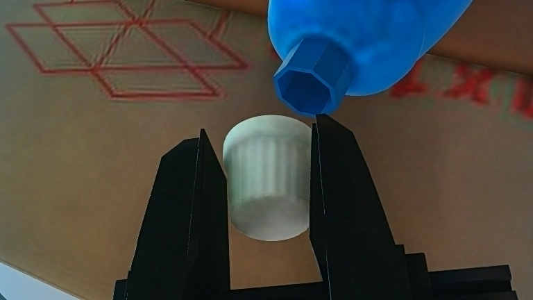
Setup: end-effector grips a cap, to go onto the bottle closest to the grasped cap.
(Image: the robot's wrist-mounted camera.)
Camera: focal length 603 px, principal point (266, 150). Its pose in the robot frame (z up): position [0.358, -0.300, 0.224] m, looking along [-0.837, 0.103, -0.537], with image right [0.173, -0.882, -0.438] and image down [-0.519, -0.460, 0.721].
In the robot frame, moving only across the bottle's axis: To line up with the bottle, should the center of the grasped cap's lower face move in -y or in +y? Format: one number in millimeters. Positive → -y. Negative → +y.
+0.1
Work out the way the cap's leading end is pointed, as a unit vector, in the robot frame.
[-0.16, 0.41, -0.90]
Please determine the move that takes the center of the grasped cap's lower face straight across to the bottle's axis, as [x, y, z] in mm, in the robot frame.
[0.1, -0.1, 0.0]
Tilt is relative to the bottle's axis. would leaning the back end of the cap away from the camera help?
yes
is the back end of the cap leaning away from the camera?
no
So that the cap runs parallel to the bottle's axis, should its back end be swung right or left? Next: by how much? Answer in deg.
left, 23°
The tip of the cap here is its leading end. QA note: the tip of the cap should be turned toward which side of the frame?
Right
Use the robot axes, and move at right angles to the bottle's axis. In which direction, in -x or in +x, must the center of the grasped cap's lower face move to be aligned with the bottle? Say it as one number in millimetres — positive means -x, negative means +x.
-0.1
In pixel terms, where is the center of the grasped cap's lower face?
(271, 146)
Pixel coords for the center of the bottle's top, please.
(304, 93)
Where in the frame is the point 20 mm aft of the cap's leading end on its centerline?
(271, 207)
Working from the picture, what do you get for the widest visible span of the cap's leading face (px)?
96 px
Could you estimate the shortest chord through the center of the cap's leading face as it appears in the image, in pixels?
64 px
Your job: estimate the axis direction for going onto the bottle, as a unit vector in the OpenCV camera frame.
[0.44, -0.72, 0.54]
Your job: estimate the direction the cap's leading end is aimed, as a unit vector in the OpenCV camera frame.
[0.01, -0.75, 0.66]
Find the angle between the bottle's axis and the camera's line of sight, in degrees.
51°
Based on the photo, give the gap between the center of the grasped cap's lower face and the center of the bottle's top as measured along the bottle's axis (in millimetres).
21.5 mm
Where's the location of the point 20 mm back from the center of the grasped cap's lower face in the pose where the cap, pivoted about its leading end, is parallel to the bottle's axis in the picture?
(237, 203)
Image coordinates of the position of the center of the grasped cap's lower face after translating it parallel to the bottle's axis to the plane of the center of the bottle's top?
(304, 93)
